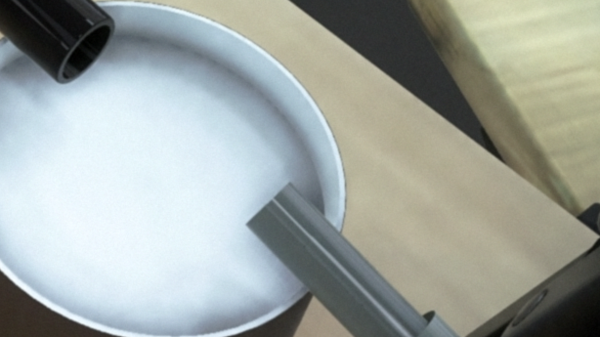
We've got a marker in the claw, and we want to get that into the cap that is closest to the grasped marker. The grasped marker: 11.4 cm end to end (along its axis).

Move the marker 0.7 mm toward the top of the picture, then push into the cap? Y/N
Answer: No. That move goes the wrong way. Tilt the marker's rear end 4.7° toward the top of the picture and 7.5° to the near side, pivoting on its leading end. Move the marker 0.7 mm toward the bottom of the picture. Then slide it straight in.
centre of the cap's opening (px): x=86, y=52
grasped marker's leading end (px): x=267, y=203
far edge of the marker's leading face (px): x=267, y=202
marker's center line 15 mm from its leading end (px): x=342, y=279
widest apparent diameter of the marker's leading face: 62 px
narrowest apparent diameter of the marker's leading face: 0 px
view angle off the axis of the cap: 71.3°
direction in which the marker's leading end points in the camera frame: [-0.69, -0.72, 0.12]
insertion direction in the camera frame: [-0.72, -0.65, 0.25]
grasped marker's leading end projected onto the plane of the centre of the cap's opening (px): x=90, y=48
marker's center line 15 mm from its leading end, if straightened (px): x=348, y=273
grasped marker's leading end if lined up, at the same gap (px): x=264, y=206
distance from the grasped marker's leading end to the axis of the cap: 0.7 mm
